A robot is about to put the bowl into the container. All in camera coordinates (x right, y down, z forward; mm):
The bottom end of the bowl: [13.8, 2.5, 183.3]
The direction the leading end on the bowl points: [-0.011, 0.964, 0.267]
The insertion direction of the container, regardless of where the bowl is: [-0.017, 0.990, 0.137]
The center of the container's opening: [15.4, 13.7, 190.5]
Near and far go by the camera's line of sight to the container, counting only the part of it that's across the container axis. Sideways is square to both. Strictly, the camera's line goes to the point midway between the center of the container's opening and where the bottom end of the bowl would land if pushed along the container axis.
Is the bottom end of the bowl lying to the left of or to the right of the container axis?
left
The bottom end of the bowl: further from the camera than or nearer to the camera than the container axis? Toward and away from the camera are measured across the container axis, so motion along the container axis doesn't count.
nearer
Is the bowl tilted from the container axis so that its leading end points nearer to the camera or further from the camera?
further
